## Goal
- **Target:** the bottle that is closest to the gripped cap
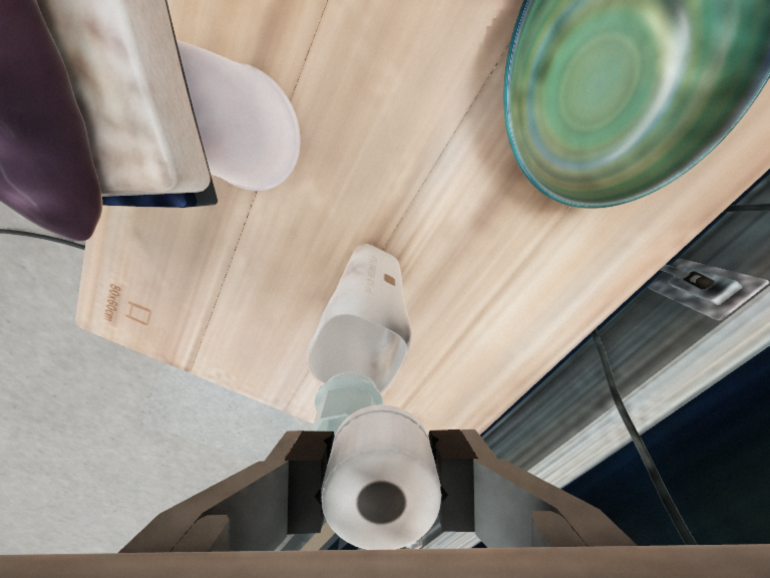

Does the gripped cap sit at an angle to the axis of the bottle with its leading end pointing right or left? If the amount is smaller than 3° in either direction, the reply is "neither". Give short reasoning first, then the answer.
Leading end at (381, 448)
10 mm back along its center line: (381, 476)
If it were straight, that would be at (381, 482)
The difference has a component of 0.5 px left
At about 3.47 px/mm, that's 0.5 / 3.47 = 0.1 mm
Its back end leans asin(0.1 / 10) = 1° that way, so its leading end points right
Answer: neither
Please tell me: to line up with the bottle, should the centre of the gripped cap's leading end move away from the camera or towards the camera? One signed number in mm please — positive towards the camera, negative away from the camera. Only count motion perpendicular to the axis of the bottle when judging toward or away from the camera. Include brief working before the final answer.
Leading end at (381, 448), bottle at (343, 437)
Gap along the axis ≈ 12.6 mm
Pushed straight on, it lands at (381, 414)
Its miss has a component of 25.6 px towards the camera
Scale that way ≈ 1.84 px/mm
Offset = 25.6 / 1.84 = 13.9 mm
Answer: -13.9
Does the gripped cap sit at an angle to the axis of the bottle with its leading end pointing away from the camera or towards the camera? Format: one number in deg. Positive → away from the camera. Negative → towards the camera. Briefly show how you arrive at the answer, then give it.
If it were straight, the gripped cap would be seen about 56° from end-on
It's seen about 42° from end-on
Its back end leans 56 - 42 = 14° towards the camera, so its leading end points away from the camera
Answer: 14
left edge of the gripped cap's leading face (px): (333, 444)
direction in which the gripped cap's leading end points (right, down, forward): [-0.01, -0.15, 0.99]
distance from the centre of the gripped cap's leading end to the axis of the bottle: 19.7 mm
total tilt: 14°
